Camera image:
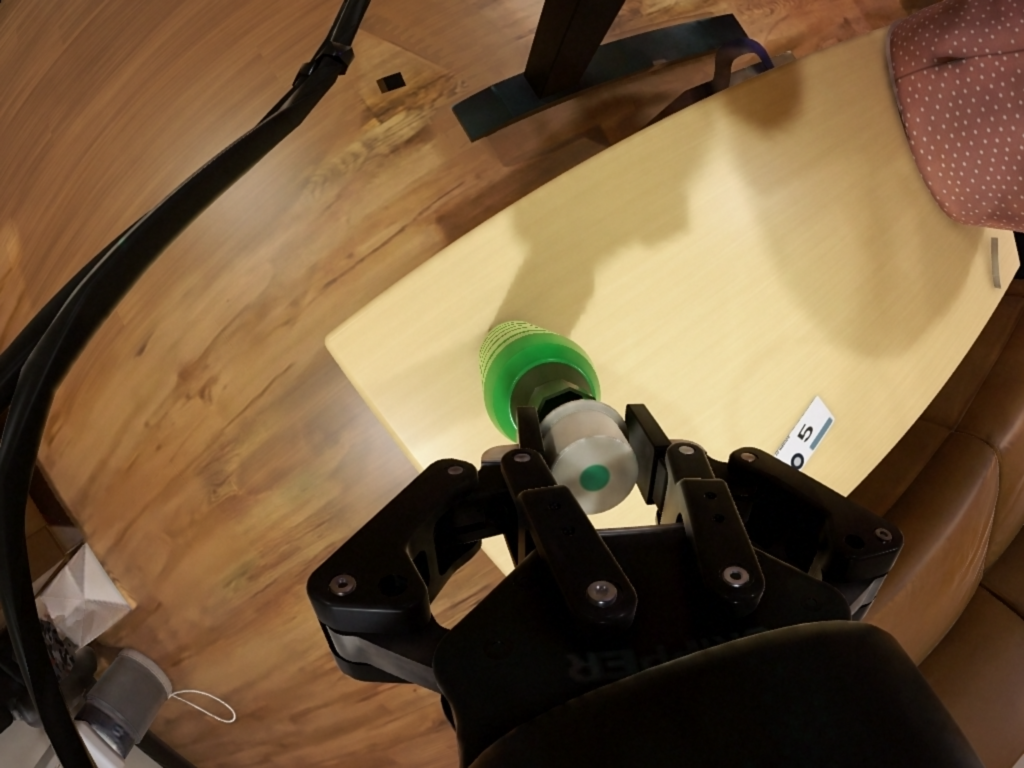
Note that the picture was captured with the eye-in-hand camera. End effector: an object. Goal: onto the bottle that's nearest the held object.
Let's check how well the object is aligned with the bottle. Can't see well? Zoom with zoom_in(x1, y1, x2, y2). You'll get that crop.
zoom_in(460, 320, 660, 520)
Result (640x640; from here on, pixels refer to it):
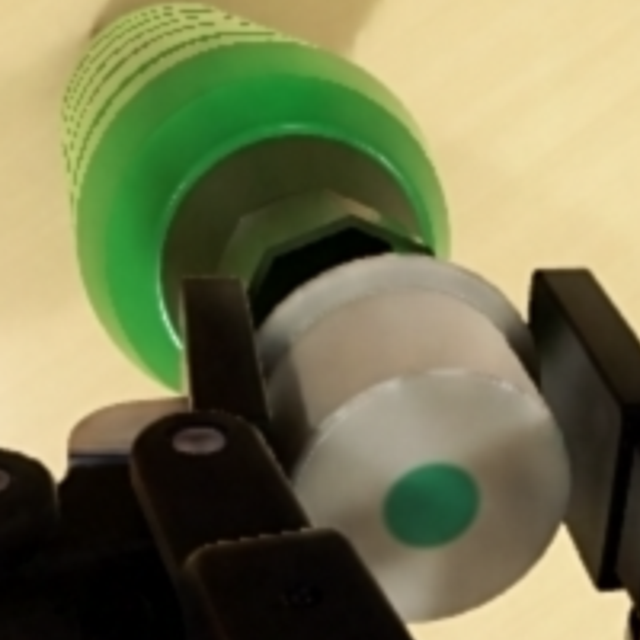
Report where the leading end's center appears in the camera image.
(387, 398)
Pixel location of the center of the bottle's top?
(345, 332)
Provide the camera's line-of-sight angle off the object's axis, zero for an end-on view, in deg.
30°
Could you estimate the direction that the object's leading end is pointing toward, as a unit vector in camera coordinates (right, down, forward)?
[-0.06, -0.34, 0.94]
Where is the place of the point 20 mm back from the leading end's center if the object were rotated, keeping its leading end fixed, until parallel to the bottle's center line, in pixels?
(434, 459)
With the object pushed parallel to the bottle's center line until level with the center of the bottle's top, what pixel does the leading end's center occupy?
(359, 363)
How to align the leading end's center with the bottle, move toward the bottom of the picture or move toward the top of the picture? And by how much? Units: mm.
Up, 4.1 mm
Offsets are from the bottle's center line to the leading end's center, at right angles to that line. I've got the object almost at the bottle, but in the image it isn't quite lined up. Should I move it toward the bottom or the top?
top
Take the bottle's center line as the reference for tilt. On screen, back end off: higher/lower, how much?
Lower, 9°
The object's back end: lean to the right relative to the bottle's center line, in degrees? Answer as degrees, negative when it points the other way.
-2
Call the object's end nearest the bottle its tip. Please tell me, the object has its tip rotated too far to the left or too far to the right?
Too far to the right.
